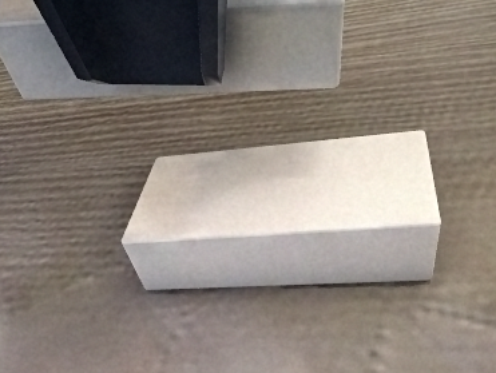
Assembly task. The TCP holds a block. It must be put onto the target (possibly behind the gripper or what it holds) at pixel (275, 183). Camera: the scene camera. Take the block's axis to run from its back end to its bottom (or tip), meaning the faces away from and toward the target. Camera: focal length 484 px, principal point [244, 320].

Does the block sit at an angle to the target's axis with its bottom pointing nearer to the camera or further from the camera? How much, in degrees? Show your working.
If it were straight, the block would be seen about 70° from end-on
It's seen about 62° from end-on
Its back end leans 70 - 62 = 8° nearer to the camera, so its bottom points further from the camera
Final answer: Further, 8°

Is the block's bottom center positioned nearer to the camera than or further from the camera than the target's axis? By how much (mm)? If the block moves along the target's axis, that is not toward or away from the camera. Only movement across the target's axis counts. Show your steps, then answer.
Bottom at [186, 49], target at [275, 183]
Gap along the axis ≈ 21.2 mm
Pushed straight on, it lands at [211, 144]
Its miss has a component of 53.4 px further from the camera
Scale that way ≈ 2.54 px/mm
Offset = 53.4 / 2.54 = 21.0 mm
Final answer: Further, 21.0 mm

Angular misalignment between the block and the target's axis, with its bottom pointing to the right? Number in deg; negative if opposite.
-3

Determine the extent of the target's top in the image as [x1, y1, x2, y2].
[117, 127, 444, 243]

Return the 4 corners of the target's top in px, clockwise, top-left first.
[153, 155], [426, 127], [444, 223], [117, 243]

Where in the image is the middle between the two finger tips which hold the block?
[179, 23]

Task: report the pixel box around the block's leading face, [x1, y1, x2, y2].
[22, 0, 340, 101]

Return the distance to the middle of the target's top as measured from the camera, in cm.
10.3 cm

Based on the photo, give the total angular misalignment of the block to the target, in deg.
9°
